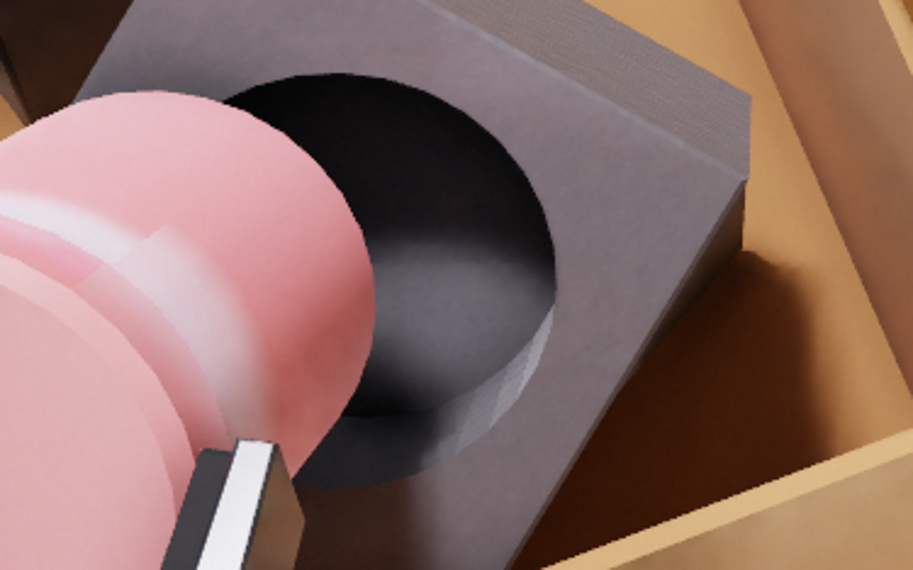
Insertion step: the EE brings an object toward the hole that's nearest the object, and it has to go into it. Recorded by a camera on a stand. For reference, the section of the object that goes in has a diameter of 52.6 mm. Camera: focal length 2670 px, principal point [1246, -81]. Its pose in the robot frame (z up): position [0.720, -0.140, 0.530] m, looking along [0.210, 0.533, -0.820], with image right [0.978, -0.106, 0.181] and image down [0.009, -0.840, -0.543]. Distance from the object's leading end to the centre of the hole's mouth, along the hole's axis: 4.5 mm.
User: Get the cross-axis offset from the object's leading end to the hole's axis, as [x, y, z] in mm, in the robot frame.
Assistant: [19.9, -0.2, 0.7]
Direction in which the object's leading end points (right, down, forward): [-0.05, -0.16, 0.99]

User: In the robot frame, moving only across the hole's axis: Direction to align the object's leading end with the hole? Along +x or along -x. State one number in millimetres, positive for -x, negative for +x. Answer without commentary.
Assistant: -20
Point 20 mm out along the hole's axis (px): [309, 329]
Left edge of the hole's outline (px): [109, 293]

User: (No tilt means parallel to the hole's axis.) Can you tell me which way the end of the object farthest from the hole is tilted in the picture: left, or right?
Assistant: Left

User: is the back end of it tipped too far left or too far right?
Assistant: left
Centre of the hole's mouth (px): [336, 283]

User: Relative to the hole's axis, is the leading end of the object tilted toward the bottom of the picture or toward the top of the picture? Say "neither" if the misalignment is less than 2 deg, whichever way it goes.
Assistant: neither
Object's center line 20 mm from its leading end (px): [99, 350]

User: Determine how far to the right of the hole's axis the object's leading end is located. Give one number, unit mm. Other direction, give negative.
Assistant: -20
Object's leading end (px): [161, 297]
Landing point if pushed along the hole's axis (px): [169, 287]

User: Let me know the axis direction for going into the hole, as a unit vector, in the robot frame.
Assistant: [0.03, 0.66, -0.75]
